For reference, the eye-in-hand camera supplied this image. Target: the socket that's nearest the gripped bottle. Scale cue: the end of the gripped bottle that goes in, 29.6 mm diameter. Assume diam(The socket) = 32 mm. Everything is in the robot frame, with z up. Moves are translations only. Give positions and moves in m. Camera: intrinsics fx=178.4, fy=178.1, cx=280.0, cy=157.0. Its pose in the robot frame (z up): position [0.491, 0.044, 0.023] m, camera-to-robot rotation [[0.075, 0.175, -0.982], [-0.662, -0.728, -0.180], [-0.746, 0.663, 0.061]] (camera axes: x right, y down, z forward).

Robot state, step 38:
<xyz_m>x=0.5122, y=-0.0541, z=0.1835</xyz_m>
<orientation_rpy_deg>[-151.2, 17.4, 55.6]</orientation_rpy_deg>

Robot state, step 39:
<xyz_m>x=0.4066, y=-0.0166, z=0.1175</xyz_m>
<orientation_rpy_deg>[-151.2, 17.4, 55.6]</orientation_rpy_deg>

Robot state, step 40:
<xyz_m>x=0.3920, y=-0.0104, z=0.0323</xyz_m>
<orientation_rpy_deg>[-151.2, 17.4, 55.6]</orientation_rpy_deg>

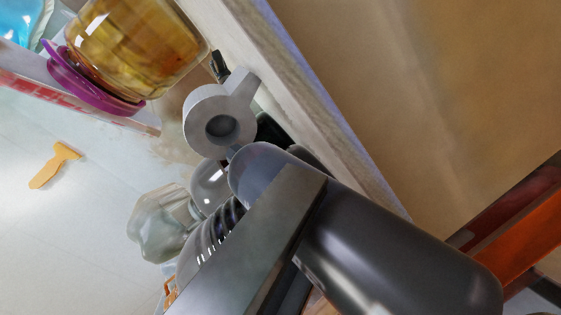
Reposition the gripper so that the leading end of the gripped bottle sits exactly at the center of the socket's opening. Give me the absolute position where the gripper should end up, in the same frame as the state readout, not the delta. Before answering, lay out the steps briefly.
Now at x=0.3920, y=-0.0104, z=0.0323
Move by x=-0.0082, y=0.0232, z=-0.0047
x: 0.3920 - 0.0082 = 0.3838
y: -0.0104 + 0.0232 = 0.0128
z: 0.0323 - 0.0047 = 0.0276
Final answer: x=0.3838, y=0.0128, z=0.0276
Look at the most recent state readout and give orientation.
[-151.2, 17.4, 55.6]
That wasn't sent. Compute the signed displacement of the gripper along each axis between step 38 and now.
x=-0.1202, y=0.0437, z=-0.1512
